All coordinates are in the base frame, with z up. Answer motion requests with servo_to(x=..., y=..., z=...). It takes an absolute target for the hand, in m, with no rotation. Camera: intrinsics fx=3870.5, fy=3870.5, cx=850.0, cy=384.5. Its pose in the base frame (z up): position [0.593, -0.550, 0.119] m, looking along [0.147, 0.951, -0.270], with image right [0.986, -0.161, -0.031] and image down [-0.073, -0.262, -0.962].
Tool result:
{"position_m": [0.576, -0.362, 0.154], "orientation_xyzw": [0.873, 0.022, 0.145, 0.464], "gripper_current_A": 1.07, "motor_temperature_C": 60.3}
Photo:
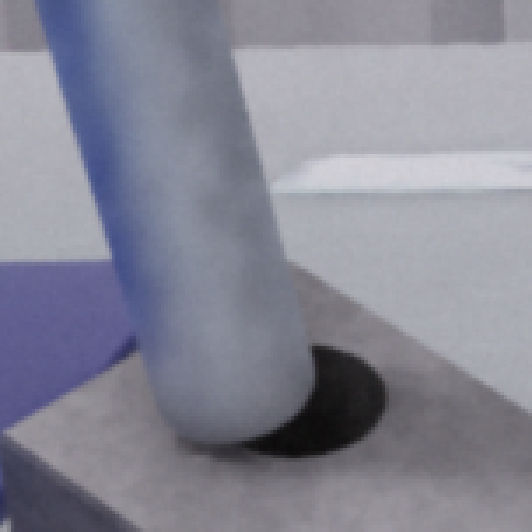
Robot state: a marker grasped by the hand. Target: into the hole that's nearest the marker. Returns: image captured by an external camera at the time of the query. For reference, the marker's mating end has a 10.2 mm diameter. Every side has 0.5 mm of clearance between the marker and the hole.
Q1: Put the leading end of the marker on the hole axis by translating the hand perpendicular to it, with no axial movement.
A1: servo_to(x=0.580, y=-0.362, z=0.154)

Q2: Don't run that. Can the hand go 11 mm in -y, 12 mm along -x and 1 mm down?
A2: servo_to(x=0.564, y=-0.373, z=0.153)
